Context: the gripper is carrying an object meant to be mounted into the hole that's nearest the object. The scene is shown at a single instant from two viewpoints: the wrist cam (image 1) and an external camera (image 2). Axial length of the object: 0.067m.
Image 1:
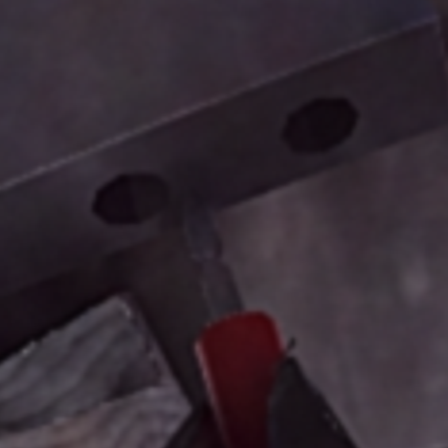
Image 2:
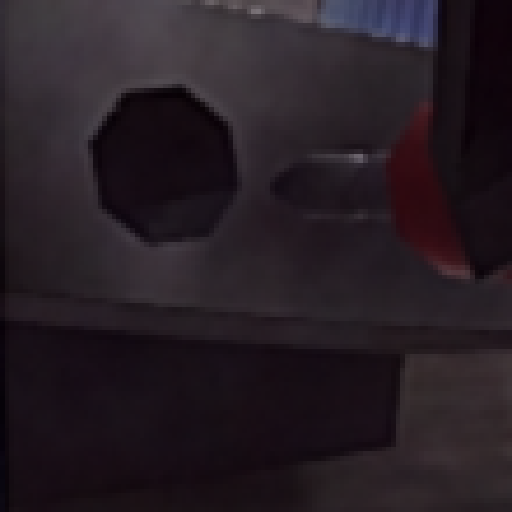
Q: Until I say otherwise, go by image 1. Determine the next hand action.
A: Tilt the object's back end 6 deg closer to the camera, pivoting on its leading end. Move the object 11.4 mm left. Then push it straight in.
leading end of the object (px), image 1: (189, 190)
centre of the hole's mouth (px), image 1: (131, 199)
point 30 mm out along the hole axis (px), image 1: (166, 321)
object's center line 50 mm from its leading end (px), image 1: (262, 419)
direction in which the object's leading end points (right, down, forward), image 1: [-0.26, -0.85, 0.47]
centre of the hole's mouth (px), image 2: (166, 165)
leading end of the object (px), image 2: (281, 187)
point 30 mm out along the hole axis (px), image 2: (319, 125)
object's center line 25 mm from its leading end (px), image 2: (415, 185)
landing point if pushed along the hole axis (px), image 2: (269, 189)
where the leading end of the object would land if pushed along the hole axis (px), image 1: (186, 181)
